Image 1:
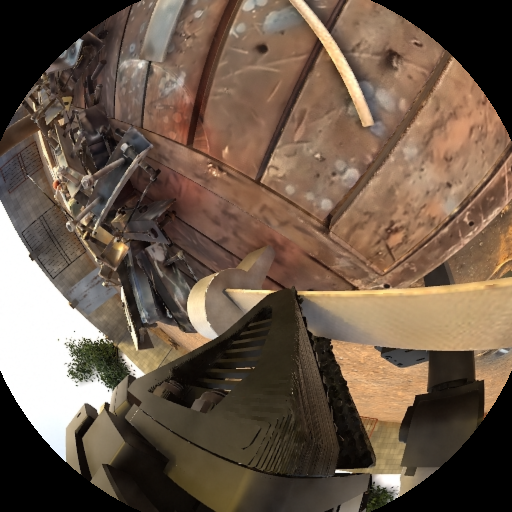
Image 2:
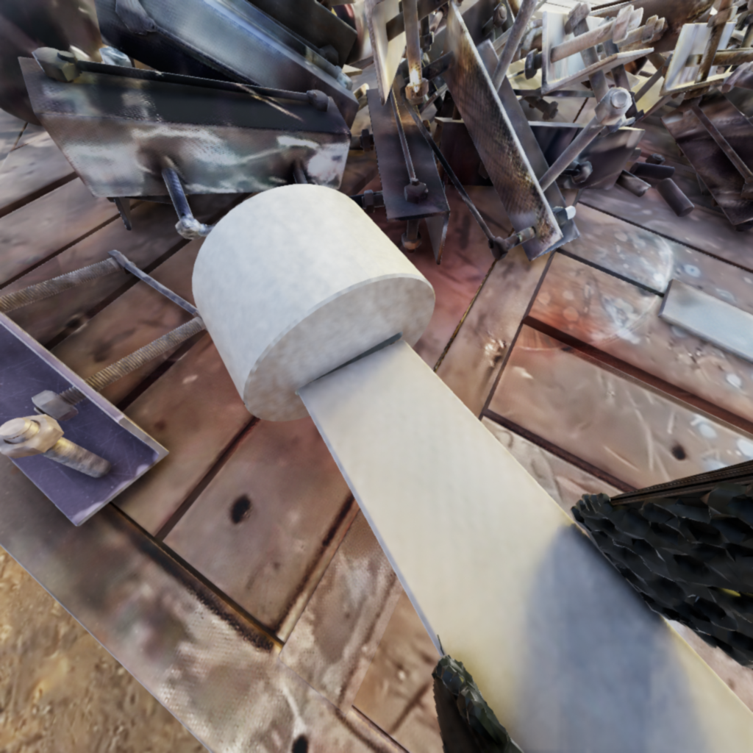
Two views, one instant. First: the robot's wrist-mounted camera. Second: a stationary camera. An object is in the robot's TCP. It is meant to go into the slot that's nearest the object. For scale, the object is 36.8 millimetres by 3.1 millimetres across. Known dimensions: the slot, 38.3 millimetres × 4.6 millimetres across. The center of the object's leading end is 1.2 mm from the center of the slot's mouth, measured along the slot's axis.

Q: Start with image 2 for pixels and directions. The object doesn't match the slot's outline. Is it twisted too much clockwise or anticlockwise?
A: clockwise
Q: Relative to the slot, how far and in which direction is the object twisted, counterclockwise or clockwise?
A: It's twisted 5.3° clockwise.
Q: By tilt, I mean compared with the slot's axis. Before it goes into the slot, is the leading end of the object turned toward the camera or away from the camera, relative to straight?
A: away
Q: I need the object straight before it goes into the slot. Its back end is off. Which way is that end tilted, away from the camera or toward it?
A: Toward the camera.
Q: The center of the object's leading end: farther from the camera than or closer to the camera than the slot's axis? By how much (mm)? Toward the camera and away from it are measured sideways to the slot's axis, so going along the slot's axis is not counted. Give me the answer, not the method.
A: 1 mm closer
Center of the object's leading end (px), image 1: [239, 305]
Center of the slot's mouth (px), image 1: [238, 305]
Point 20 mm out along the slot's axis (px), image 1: [254, 303]
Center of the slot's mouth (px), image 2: [352, 362]
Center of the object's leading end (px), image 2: [354, 364]
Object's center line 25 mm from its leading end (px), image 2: [402, 429]
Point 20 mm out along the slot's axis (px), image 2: [389, 415]
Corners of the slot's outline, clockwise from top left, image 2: [293, 391], [403, 330], [401, 337], [297, 396]
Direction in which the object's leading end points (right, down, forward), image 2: [-0.54, -0.69, 0.48]
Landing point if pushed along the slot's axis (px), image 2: [352, 361]
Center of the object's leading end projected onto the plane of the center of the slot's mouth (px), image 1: [238, 305]
